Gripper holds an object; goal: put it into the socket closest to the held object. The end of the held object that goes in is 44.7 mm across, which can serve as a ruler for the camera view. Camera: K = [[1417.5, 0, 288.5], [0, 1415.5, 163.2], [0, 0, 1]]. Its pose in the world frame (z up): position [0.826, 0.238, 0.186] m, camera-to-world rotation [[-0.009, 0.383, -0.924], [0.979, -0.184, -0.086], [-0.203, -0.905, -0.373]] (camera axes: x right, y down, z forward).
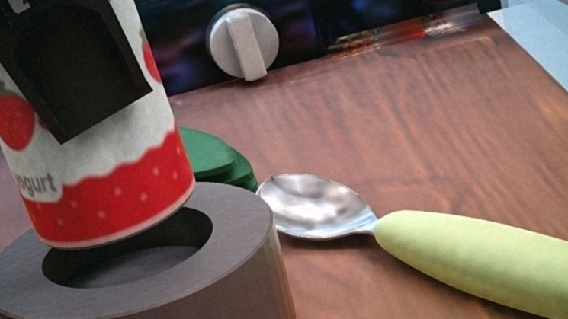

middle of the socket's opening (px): (127, 245)
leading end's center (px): (117, 208)
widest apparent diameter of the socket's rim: 176 px
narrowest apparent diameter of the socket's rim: 69 px
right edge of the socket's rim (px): (211, 221)
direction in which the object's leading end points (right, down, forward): [0.28, 0.88, 0.38]
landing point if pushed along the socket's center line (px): (127, 244)
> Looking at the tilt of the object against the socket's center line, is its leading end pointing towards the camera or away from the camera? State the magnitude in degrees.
0°
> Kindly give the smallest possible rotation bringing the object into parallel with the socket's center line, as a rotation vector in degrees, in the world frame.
[-5, -1, 0]
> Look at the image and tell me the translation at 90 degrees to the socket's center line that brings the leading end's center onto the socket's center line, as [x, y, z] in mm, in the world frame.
[0.4, 0.0, 0.0]
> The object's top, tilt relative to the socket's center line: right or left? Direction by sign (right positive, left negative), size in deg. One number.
-5
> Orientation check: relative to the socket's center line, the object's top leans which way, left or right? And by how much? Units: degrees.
5° left
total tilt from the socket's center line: 5°
